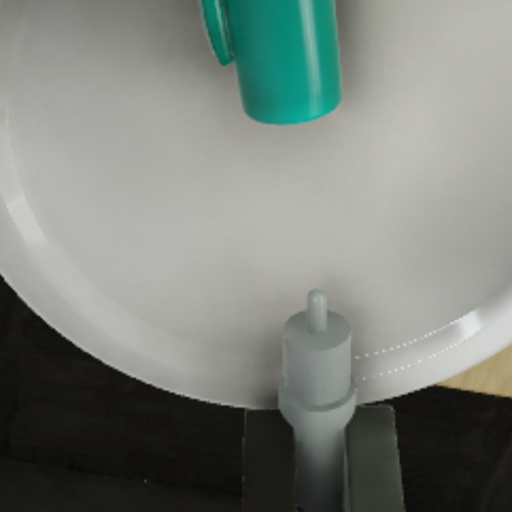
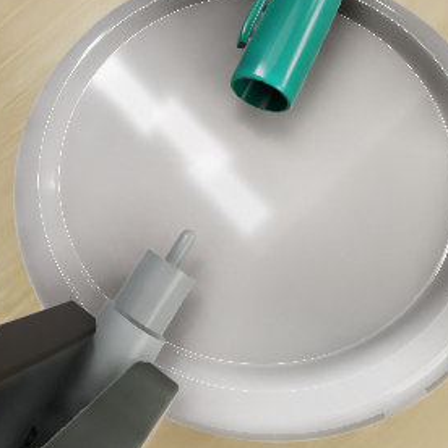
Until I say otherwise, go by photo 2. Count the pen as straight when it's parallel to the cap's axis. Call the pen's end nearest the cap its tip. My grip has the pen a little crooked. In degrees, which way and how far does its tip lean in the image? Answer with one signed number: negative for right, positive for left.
-6°

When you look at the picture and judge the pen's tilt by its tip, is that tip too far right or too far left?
The tip is too far right.
